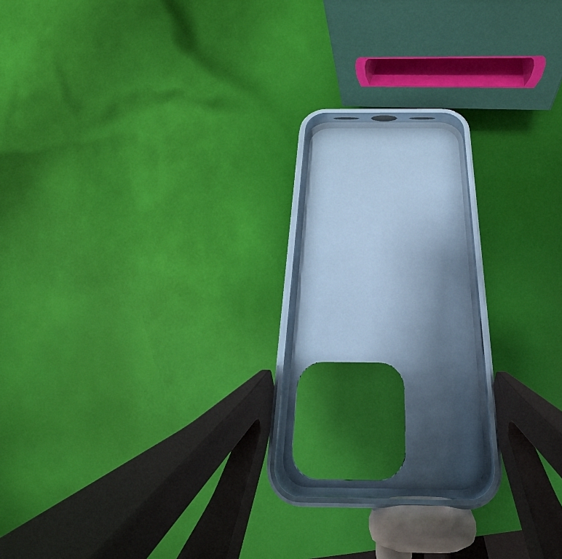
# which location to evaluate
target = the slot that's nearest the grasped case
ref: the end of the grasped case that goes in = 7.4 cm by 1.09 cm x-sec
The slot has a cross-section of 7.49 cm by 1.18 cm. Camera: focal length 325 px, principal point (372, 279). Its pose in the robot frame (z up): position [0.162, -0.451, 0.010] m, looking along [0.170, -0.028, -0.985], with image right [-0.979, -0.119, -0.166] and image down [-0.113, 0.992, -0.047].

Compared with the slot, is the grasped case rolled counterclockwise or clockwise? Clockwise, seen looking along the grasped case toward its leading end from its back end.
Clockwise

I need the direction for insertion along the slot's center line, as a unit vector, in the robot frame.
[0.00, -0.88, -0.47]

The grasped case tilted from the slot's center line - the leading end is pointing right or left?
Left

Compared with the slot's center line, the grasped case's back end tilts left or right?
Right

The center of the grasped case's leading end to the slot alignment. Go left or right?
Right

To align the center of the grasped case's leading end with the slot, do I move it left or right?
Right

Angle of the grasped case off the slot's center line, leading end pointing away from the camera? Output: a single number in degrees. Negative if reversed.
-11

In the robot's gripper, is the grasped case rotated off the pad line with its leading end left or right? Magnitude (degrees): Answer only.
0°

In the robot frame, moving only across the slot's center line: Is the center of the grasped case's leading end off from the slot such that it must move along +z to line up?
Yes

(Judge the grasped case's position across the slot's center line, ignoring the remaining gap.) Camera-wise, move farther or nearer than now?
Nearer

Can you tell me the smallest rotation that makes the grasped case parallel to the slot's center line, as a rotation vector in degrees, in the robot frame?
[13, 4, -8]
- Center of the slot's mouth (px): (445, 72)
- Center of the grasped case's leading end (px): (383, 115)
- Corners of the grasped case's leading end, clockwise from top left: (315, 106), (453, 106), (448, 123), (318, 123)
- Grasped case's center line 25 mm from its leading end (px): (383, 161)
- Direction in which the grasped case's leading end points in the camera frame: [0.01, -0.95, 0.30]
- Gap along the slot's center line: 24.0 mm
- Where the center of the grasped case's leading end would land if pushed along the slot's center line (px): (391, 85)
